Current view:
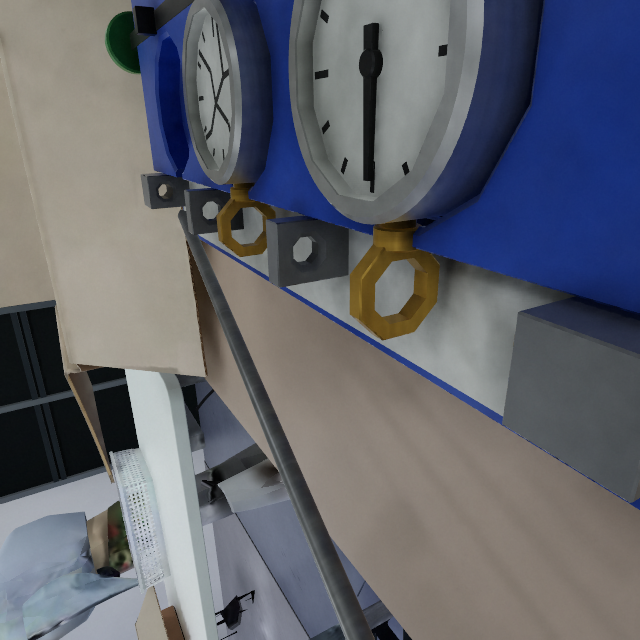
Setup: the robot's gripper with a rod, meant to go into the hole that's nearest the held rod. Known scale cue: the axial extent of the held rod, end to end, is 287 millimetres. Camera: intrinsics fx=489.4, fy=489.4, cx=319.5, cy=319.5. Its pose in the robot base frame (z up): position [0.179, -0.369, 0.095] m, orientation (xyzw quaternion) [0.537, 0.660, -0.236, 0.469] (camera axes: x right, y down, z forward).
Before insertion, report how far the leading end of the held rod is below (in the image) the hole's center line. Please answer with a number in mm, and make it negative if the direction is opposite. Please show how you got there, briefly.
Leading end at [181, 211], hole at [166, 191]
Gap along the axis ≈ 12.4 mm
Pushed straight in, it lands at [174, 207]
Its miss has a component of 16.5 px toward the bottom of the picture
Scale that way ≈ 2.16 px/mm
Offset = 16.5 / 2.16 = 7.6 mm
=> 7.6
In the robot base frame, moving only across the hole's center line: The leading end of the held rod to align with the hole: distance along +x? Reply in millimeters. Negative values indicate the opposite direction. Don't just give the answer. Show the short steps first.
Move right ≈ -3.1 mm, along [0.02, 0.00, -1.00]
Move toward the bottom of the picture ≈ -7.6 mm, along [1.00, 0.00, 0.02]
x: -3.1 × 0.02 + -7.6 × 1.0 = -7.7 mm
=> -7.7
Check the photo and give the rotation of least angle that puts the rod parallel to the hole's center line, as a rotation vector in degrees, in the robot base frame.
[-6, 0, 17]
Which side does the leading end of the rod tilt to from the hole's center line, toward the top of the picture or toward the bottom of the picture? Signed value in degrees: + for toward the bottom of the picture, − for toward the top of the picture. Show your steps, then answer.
Leading end at [181, 211]
50 mm back along its center line: [204, 266]
If it were straight, that would be at [215, 228]
The difference has a component of 38.2 px toward the bottom of the picture
At about 2.6 px/mm, that's 38.2 / 2.6 = 14.7 mm
Its tail end leans asin(14.7 / 50) = 17° that way, so its leading end points toward the top of the picture
=> -17
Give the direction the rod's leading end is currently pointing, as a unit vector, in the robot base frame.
[-0.29, -0.95, -0.10]
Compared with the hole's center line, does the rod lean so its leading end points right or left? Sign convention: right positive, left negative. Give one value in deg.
5
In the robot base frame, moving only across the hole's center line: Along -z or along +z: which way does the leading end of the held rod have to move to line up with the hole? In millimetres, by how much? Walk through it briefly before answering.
Move right ≈ -3.1 mm, along [0.02, 0.00, -1.00]
Move toward the bottom of the picture ≈ -7.6 mm, along [1.00, 0.00, 0.02]
z: -3.1 × -1.0 + -7.6 × 0.02 = 2.9 mm
=> +z, 2.9 mm
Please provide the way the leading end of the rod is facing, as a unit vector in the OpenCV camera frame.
[-0.38, -0.59, 0.71]
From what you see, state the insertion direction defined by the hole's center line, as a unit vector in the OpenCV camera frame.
[-0.49, -0.31, 0.82]
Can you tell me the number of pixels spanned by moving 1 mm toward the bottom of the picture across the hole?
2.2
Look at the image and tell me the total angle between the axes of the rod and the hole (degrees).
18°
